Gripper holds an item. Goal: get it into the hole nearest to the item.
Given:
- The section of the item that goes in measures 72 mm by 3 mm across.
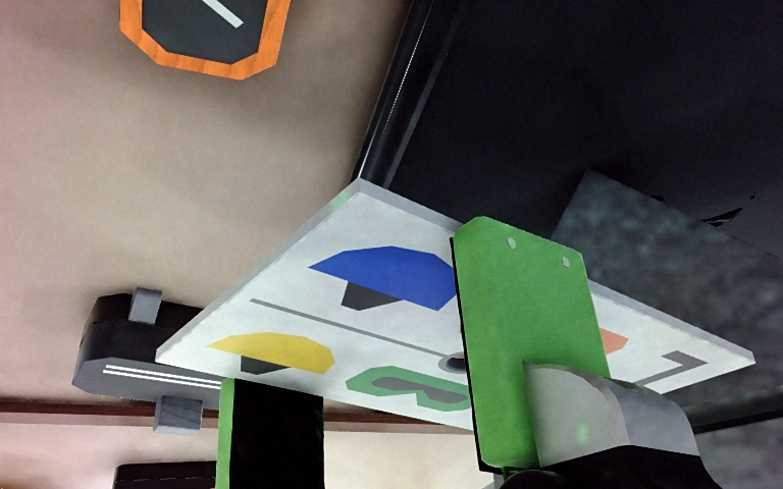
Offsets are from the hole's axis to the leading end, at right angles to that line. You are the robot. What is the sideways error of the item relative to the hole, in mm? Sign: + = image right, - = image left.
-0.8 mm
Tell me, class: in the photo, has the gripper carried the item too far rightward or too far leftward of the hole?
It has carried it too far leftward.
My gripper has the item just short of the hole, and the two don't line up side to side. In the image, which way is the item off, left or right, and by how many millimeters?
Left, 0.8 mm
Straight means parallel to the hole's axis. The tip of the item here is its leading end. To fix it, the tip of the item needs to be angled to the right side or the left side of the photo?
It needs to be angled to the left side.
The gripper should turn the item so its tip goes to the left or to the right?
So the tip goes to the left.
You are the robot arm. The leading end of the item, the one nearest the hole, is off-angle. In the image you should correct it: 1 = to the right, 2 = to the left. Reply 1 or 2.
2
